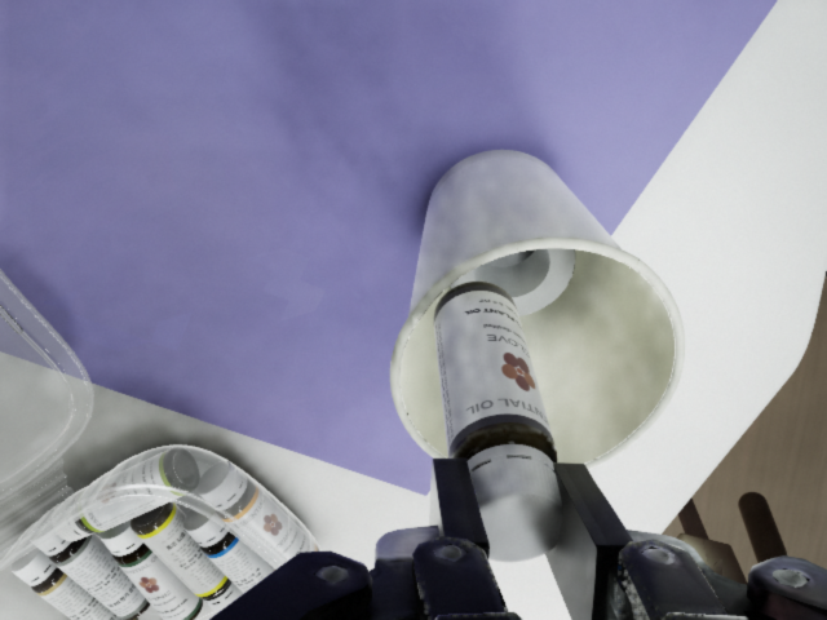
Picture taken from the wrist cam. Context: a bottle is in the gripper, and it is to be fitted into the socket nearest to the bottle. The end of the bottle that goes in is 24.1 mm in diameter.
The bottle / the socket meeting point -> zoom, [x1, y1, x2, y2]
[200, 110, 710, 620]
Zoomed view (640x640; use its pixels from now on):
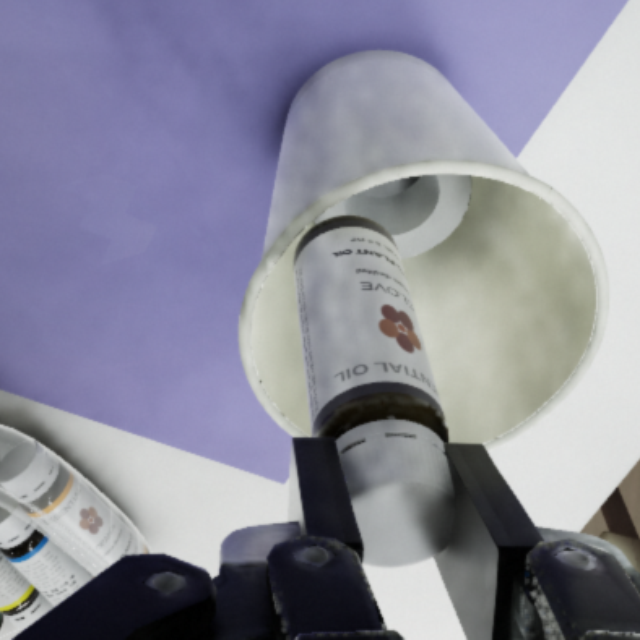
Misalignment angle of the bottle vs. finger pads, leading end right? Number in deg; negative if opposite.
-1
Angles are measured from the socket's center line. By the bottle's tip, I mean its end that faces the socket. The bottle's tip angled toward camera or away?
toward
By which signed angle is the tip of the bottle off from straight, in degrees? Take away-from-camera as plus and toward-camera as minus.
-2°
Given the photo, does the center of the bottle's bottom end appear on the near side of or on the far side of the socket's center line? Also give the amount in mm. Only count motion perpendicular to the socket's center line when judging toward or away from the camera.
19.4 mm to the near side
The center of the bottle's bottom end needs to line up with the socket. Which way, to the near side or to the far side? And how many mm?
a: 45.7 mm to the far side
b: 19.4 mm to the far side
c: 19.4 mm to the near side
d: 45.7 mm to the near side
b
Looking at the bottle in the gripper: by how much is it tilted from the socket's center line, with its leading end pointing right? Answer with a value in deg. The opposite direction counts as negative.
-2
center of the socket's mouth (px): [390, 194]
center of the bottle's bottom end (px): [344, 256]
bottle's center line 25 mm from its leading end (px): [357, 324]
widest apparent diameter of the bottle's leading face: 104 px
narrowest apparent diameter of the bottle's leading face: 84 px
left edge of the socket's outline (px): [341, 203]
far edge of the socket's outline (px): [397, 235]
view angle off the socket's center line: 31°
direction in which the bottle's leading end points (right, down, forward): [-0.04, -0.56, 0.83]
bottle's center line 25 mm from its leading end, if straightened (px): [353, 323]
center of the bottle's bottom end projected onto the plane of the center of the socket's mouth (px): [329, 144]
